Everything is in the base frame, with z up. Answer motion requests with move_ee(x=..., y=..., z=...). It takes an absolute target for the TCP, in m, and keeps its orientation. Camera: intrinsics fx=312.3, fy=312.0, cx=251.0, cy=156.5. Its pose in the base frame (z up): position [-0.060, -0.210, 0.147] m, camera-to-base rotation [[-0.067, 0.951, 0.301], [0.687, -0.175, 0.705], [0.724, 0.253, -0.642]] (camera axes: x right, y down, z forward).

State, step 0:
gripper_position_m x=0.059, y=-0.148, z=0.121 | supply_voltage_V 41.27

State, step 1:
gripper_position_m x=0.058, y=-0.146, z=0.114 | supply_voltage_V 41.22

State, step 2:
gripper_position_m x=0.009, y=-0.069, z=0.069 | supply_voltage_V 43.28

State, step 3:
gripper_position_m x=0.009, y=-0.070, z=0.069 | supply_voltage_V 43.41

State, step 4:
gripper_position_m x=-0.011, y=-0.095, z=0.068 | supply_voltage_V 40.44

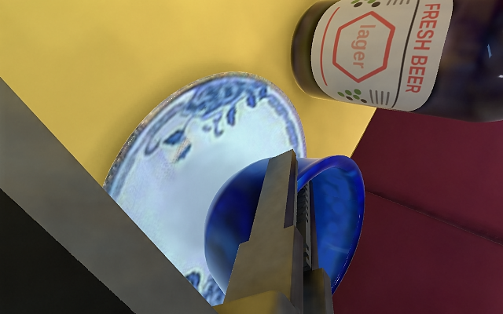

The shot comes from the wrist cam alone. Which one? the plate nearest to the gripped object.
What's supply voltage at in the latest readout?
40.44 V
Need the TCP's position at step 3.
x=0.009, y=-0.070, z=0.069
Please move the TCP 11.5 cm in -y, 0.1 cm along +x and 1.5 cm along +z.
move_ee(x=-0.010, y=-0.210, z=0.083)
